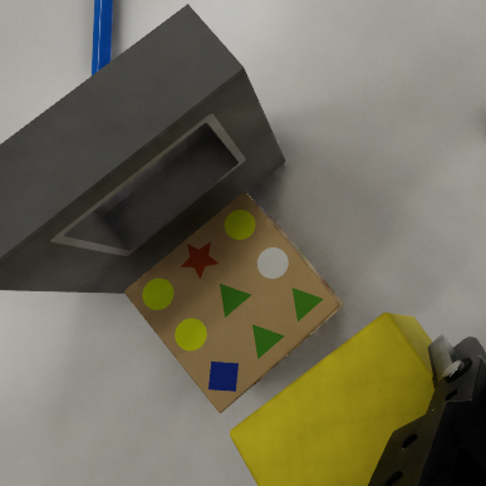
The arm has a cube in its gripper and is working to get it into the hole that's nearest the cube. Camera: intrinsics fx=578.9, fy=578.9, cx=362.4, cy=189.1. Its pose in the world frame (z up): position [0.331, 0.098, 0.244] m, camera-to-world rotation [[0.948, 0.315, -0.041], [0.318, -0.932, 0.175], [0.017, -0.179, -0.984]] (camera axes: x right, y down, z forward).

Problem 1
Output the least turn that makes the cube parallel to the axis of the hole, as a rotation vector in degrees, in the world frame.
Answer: [5, 9, 6]

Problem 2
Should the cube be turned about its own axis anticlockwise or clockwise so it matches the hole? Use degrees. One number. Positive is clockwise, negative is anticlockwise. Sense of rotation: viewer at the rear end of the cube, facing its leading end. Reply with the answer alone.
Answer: +9.1

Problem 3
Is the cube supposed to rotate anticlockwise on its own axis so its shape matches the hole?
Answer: no

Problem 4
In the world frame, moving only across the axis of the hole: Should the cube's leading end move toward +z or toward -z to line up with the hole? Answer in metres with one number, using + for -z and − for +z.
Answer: +0.017

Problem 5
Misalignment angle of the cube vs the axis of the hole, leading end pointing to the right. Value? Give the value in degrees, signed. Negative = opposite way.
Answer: +6.6

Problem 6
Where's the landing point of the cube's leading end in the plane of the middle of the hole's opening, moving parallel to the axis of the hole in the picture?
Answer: (167, 166)

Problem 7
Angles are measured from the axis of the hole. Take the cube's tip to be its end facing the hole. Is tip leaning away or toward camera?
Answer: away

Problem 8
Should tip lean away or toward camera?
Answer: toward

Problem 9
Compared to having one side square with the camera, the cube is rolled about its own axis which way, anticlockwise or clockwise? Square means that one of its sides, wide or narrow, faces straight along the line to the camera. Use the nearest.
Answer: anticlockwise

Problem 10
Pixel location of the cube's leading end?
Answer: (332, 365)

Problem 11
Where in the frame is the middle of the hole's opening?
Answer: (164, 193)

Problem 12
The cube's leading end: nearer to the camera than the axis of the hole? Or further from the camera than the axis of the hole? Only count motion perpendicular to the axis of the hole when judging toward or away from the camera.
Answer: nearer

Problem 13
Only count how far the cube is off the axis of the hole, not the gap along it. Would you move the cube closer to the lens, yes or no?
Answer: No

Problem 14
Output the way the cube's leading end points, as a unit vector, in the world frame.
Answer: [-0.80, 0.58, -0.18]

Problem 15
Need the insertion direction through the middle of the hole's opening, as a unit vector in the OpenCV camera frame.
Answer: [-0.66, -0.74, 0.12]

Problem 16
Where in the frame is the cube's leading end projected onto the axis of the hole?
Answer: (314, 376)

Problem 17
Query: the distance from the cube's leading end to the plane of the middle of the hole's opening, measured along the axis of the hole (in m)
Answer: 0.076

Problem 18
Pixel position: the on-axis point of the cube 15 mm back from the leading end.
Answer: (363, 411)

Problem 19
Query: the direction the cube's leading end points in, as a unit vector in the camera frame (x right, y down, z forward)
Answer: [-0.57, -0.76, 0.31]

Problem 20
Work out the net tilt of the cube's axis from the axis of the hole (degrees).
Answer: 11.7
